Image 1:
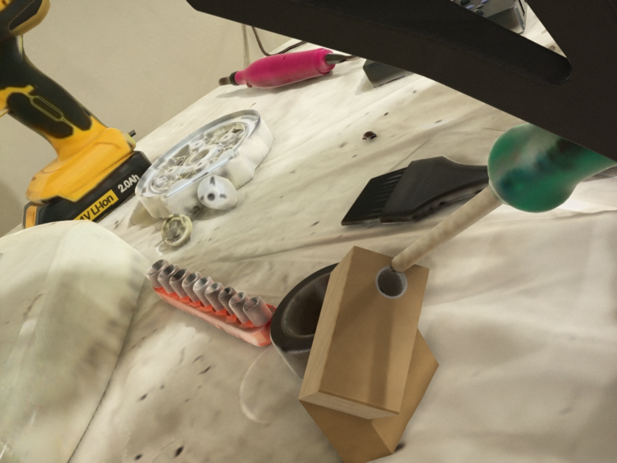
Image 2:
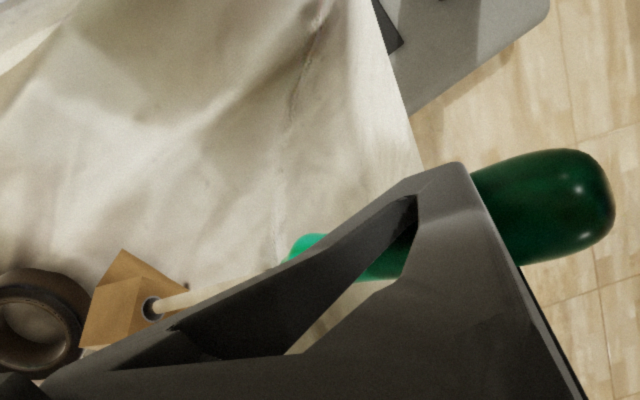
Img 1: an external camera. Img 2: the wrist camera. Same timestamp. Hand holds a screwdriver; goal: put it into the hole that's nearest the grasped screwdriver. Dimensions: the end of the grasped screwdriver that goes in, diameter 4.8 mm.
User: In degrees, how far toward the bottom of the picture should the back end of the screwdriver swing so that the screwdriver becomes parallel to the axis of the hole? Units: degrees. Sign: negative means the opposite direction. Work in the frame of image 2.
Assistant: 3

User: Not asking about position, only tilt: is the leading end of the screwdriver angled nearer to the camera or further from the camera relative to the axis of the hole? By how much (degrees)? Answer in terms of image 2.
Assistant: 0 degrees

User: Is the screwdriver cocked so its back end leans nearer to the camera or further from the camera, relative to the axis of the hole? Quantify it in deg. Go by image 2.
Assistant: 0 degrees

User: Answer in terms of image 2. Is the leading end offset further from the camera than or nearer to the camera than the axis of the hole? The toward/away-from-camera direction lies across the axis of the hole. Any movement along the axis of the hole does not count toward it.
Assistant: nearer

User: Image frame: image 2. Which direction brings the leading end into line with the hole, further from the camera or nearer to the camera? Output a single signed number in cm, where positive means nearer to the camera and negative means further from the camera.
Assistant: -0.34

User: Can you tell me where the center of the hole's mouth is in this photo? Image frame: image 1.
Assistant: (391, 282)

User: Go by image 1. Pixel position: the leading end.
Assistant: (391, 269)

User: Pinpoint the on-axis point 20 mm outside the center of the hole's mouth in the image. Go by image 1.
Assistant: (412, 266)

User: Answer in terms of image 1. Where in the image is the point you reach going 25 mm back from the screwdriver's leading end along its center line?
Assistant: (422, 247)

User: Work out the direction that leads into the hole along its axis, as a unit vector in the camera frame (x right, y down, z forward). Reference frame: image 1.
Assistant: [-0.17, 0.28, 0.94]

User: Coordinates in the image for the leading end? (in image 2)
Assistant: (147, 309)

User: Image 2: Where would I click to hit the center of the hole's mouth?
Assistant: (153, 309)

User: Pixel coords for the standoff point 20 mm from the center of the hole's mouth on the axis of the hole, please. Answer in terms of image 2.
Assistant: (185, 303)

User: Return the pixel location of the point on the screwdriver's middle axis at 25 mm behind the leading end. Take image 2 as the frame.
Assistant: (188, 299)

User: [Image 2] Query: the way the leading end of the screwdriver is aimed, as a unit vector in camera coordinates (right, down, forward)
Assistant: [-0.76, 0.28, 0.59]

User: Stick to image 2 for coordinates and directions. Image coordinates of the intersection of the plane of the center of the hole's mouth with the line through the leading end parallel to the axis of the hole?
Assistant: (145, 310)

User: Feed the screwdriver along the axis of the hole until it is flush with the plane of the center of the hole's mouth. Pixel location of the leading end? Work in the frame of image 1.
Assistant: (390, 271)

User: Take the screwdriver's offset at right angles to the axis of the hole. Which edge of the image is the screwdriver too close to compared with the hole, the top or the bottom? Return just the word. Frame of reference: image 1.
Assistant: top
